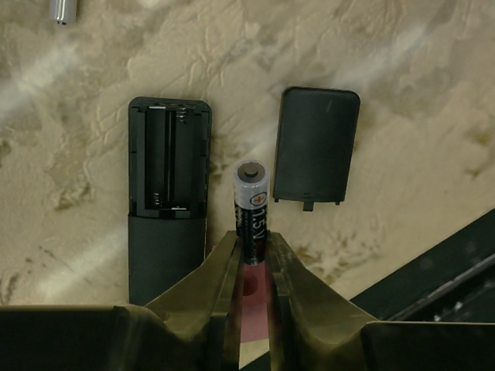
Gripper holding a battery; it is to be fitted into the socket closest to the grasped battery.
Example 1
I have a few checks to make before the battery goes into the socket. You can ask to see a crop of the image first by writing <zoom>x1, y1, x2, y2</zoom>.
<zoom>180, 170, 330, 320</zoom>
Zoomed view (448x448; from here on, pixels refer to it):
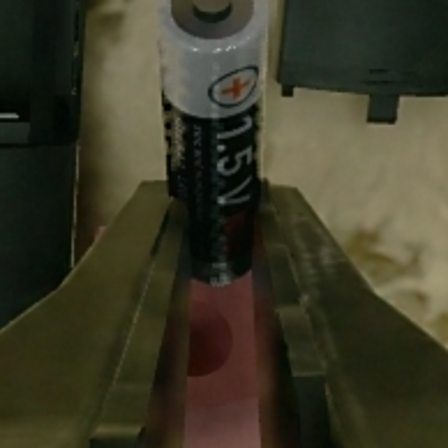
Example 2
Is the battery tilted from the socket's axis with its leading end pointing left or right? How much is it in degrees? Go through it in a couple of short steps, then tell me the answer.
Leading end at (215, 247)
30 mm back along its center line: (213, 93)
If it were straight, that would be at (257, 90)
The difference has a component of 42.3 px left
At about 10.12 px/mm, that's 42.3 / 10.12 = 4.2 mm
Its tail end leans asin(4.2 / 30) = 8° that way, so its leading end points right
So: 8 degrees right
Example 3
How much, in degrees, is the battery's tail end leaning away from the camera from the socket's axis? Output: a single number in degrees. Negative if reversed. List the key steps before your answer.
If it were straight, the battery would be seen about 32° from end-on
It's seen about 30° from end-on
Its tail end leans 32 - 30 = 2° closer to the camera, so its leading end points farther from the camera
So: -2
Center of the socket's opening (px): (191, 337)
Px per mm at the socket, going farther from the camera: 6.9
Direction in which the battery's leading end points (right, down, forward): [0.02, 0.63, 0.78]
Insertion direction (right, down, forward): [-0.13, 0.64, 0.76]
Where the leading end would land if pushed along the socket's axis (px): (190, 339)
